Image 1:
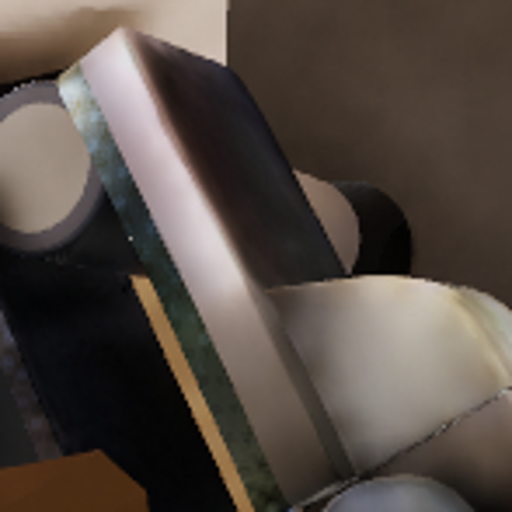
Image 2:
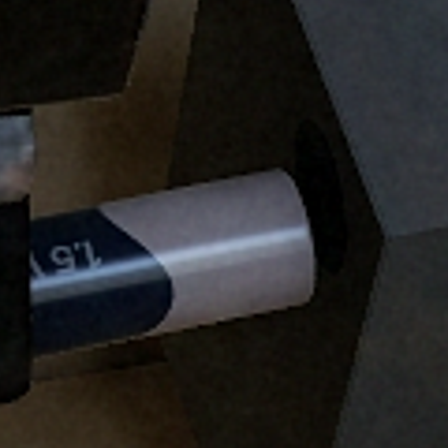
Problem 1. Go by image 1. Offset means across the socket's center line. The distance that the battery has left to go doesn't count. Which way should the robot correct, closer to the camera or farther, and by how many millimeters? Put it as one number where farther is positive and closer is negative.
-3.6 mm
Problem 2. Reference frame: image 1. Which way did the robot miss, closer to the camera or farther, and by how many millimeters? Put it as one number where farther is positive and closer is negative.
+3.6 mm
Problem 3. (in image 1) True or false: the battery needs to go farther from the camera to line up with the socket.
False
